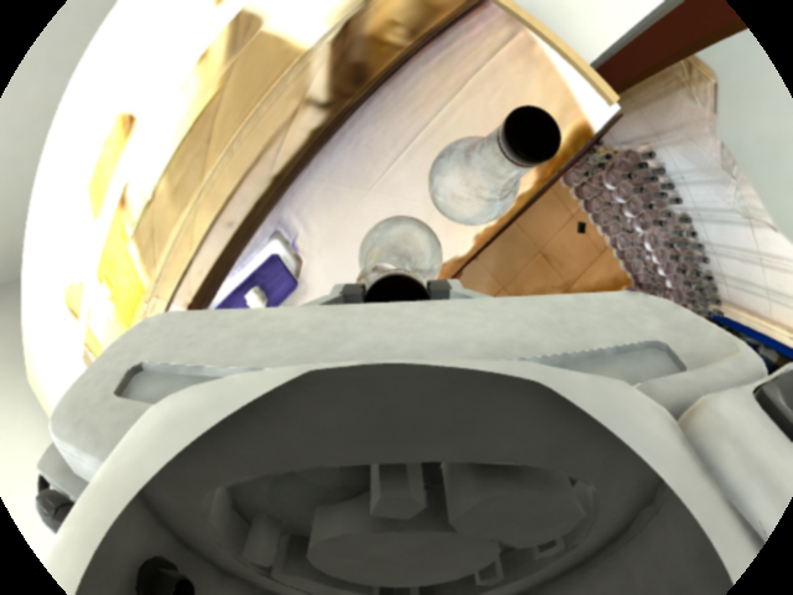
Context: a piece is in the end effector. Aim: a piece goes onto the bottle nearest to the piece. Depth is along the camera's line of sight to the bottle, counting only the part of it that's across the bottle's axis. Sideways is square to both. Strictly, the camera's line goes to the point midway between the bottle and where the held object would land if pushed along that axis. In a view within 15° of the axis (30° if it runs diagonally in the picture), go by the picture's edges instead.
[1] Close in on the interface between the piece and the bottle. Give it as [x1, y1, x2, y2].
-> [330, 230, 470, 370]
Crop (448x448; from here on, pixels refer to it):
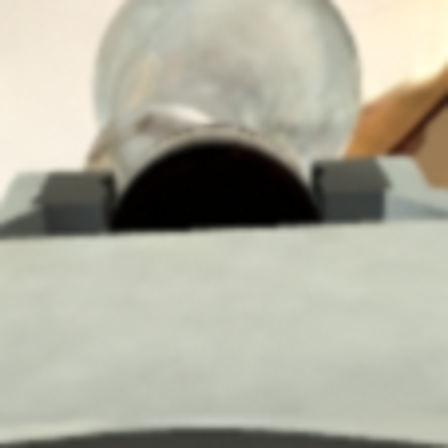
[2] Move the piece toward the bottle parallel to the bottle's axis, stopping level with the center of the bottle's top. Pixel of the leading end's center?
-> [218, 214]
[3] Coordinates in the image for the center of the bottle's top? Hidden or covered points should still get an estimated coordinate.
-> [152, 203]
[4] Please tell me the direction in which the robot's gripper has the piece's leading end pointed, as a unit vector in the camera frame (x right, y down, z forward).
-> [-0.01, -0.24, 0.97]
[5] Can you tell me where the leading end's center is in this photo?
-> [215, 223]
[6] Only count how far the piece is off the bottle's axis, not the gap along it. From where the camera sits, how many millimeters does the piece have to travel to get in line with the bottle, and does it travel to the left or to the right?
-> 10.0 mm, to the left
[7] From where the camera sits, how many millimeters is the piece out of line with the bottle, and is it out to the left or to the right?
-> 10.0 mm, to the right
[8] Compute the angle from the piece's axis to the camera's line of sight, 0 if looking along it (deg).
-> 14
